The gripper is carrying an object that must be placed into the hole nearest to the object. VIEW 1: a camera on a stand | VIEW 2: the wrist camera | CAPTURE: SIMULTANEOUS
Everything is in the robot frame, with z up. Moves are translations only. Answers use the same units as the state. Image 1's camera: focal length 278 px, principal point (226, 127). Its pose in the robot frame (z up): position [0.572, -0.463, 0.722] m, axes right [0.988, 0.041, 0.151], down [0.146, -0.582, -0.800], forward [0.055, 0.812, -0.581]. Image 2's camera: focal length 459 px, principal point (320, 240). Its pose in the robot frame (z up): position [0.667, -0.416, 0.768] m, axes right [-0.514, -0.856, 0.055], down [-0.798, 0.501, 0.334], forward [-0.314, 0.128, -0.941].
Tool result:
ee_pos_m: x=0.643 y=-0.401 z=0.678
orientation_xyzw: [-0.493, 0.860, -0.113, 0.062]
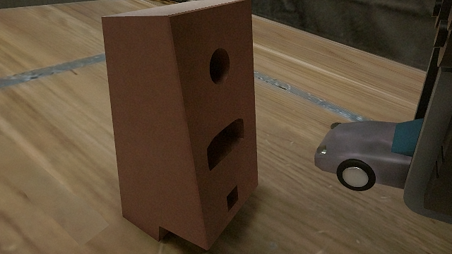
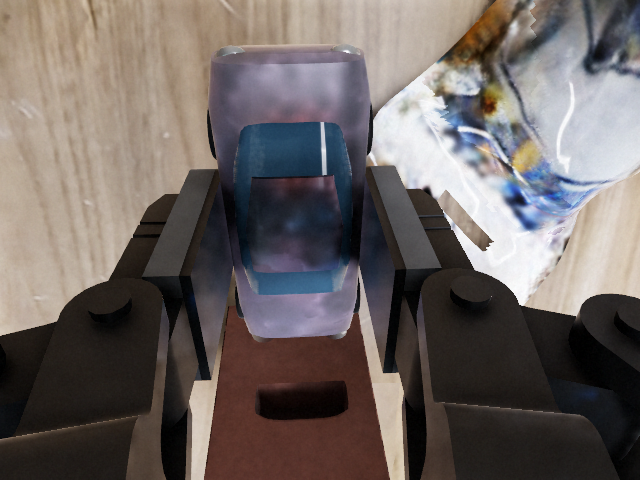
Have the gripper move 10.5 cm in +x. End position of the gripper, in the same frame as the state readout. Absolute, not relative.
x=0.748 y=-0.401 z=0.678

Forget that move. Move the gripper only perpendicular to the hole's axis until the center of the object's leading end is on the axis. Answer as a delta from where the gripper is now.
x=0.002 y=-0.001 z=-0.009
